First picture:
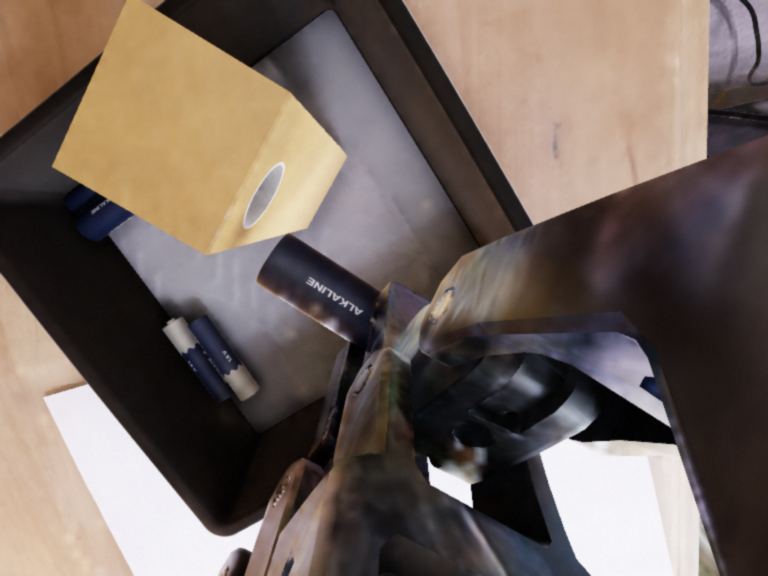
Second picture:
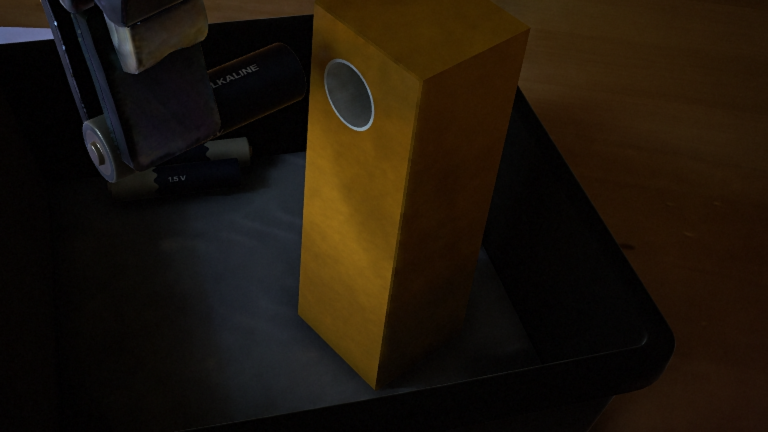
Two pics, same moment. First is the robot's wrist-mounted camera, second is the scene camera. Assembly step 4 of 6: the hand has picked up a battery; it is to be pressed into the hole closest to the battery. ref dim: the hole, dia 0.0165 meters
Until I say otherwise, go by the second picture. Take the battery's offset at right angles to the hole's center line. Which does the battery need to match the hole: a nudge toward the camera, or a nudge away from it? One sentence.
It needs a nudge toward the camera.
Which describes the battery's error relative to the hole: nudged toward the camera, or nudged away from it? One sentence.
It's nudged away from the camera.
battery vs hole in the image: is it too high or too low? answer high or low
high
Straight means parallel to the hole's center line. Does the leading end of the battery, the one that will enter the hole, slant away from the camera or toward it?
toward
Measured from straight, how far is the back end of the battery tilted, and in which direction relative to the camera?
3°, away from the camera
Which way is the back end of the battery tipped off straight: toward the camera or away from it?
The back end is tipped away from the camera.
